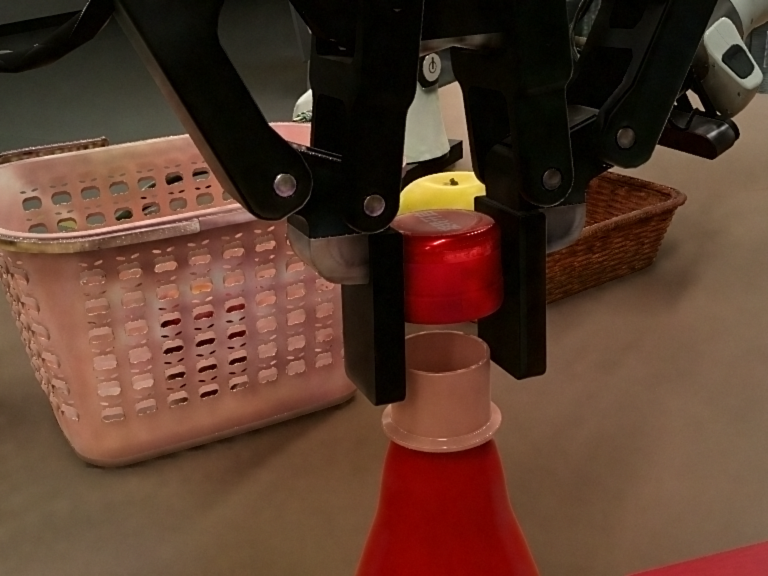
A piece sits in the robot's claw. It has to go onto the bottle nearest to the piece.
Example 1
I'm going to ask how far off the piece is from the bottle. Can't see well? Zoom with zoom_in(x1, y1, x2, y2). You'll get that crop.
zoom_in(300, 200, 570, 470)
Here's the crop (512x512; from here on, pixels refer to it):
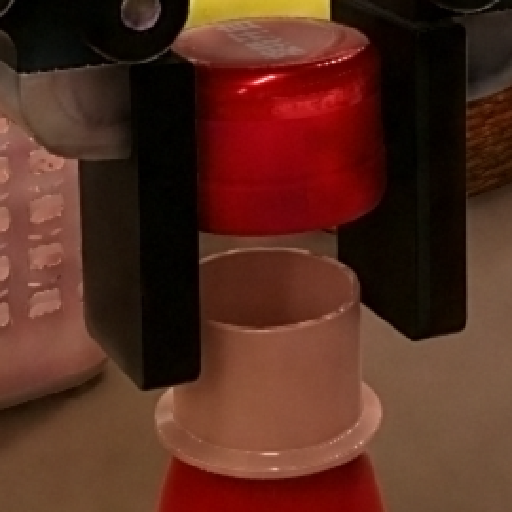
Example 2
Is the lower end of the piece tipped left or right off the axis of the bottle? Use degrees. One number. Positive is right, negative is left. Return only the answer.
1.5
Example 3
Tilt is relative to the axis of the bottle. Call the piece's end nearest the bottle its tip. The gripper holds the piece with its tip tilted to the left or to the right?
The tip is tilted to the right.
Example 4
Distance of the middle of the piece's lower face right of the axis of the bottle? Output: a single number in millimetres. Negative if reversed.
0.7
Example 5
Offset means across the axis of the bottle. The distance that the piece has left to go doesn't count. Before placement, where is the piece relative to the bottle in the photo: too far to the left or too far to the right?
It's too far to the right.
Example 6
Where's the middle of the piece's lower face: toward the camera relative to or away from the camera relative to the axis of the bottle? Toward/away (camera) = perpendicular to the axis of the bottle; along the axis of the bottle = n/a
Toward
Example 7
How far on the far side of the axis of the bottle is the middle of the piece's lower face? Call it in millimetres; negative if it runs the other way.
-2.2
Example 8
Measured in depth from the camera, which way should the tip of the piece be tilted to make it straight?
Away from the camera
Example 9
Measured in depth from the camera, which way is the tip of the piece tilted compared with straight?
Toward the camera
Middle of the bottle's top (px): (264, 286)
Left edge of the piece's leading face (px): (149, 201)
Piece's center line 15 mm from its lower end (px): (261, 74)
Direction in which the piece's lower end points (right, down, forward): [0.07, 0.95, 0.31]
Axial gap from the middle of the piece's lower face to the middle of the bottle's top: 12.8 mm
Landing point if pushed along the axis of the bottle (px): (269, 293)
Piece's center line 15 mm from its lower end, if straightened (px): (264, 77)
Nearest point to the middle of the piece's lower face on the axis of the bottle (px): (261, 189)
